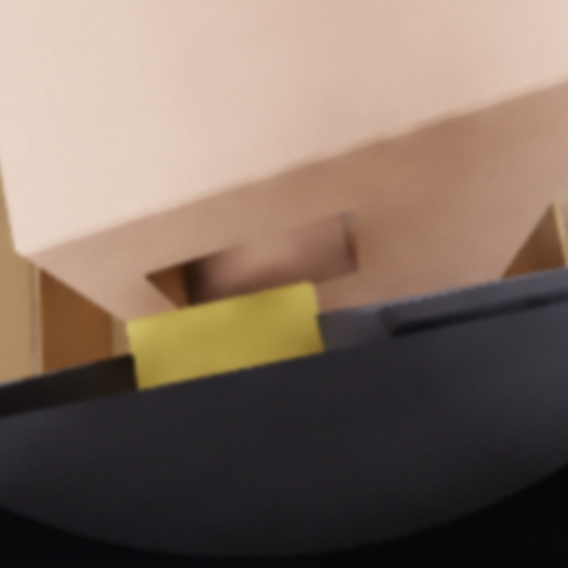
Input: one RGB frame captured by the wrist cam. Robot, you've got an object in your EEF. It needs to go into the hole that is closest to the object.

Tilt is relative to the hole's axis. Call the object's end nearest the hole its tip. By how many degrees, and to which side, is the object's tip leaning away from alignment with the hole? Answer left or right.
4 degrees, right
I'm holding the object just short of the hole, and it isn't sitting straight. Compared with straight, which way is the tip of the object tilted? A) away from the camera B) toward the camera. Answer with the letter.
B
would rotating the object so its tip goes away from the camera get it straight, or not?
yes
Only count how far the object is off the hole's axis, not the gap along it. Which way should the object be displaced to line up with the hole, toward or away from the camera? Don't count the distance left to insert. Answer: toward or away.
toward
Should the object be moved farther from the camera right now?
No
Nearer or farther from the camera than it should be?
farther
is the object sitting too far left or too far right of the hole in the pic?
too far left
